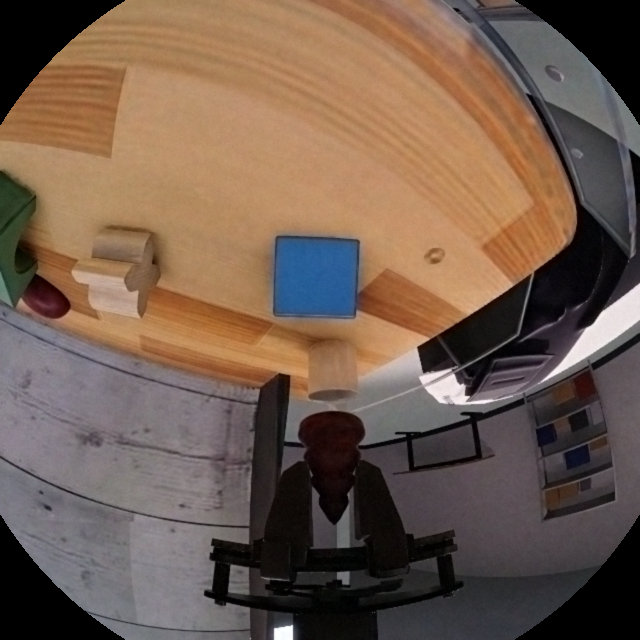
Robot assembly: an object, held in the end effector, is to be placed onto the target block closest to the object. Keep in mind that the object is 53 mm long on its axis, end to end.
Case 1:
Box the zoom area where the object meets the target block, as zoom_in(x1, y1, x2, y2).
zoom_in(190, 330, 420, 560)
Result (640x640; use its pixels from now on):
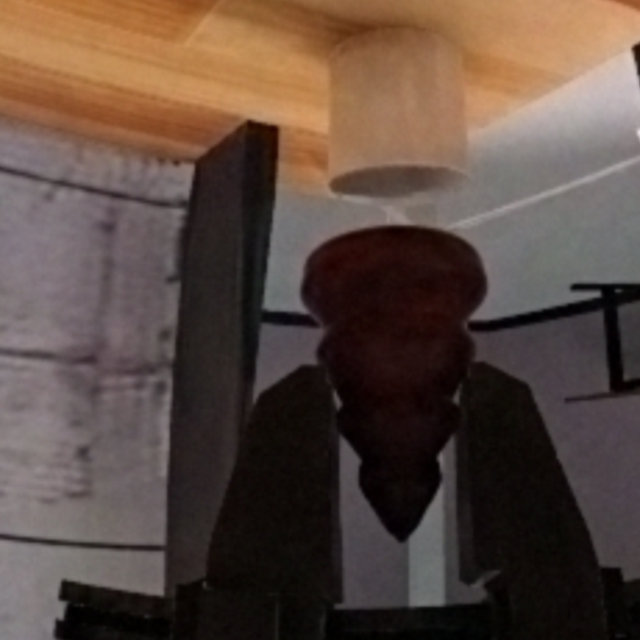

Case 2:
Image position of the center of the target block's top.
(399, 188)

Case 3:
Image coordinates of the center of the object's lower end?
(392, 254)

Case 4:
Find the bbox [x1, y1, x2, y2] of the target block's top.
[327, 166, 470, 207]

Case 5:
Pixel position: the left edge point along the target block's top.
(327, 190)

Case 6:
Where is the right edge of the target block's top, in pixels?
(471, 185)

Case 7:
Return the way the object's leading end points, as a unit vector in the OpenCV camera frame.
[-0.01, -0.69, 0.73]

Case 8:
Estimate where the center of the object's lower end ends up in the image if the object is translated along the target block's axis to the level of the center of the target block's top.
(390, 178)

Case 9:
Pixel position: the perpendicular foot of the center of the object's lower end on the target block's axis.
(401, 261)

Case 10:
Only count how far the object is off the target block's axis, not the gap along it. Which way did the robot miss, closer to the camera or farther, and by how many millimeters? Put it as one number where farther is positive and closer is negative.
-7 mm

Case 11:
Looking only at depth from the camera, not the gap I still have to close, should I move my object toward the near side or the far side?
Toward the far side.

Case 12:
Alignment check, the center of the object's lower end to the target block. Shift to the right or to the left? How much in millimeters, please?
right, 2 mm

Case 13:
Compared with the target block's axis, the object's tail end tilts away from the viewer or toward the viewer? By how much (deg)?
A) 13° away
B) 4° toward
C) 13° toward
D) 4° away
C

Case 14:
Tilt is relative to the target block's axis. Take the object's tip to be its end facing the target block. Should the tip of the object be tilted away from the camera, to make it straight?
No

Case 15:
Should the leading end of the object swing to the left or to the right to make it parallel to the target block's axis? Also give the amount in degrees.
right, 1°

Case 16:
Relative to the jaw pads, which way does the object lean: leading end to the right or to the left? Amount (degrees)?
0°

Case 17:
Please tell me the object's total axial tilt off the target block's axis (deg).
13°
